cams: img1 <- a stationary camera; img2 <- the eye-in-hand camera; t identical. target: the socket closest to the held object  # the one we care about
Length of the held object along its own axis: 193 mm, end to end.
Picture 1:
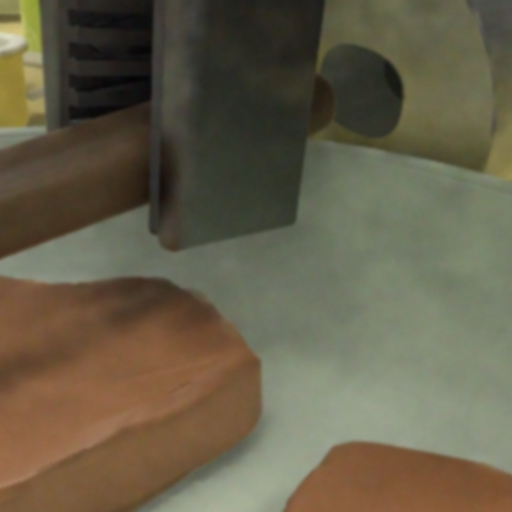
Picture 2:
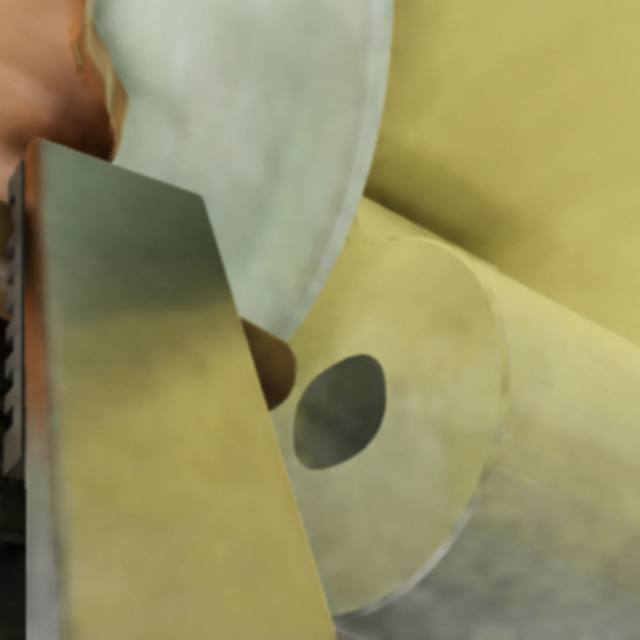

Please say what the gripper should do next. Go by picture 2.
Move the held object 1.8 mm away from the viewer. Then push it straight in.
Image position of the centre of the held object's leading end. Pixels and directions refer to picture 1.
(314, 95)
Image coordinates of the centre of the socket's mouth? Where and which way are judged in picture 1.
(359, 91)
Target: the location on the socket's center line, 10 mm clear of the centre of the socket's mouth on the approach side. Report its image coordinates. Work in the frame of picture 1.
(323, 103)
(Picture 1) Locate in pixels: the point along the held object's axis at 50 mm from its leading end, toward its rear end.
(49, 183)
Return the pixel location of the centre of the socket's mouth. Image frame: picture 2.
(336, 411)
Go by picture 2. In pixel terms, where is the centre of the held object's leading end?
(277, 387)
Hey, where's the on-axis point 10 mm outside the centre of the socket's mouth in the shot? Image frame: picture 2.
(276, 385)
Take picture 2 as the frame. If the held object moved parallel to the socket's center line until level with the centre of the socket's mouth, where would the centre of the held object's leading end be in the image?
(343, 416)
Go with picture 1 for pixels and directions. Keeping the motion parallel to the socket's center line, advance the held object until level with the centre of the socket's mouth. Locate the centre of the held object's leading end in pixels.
(354, 82)
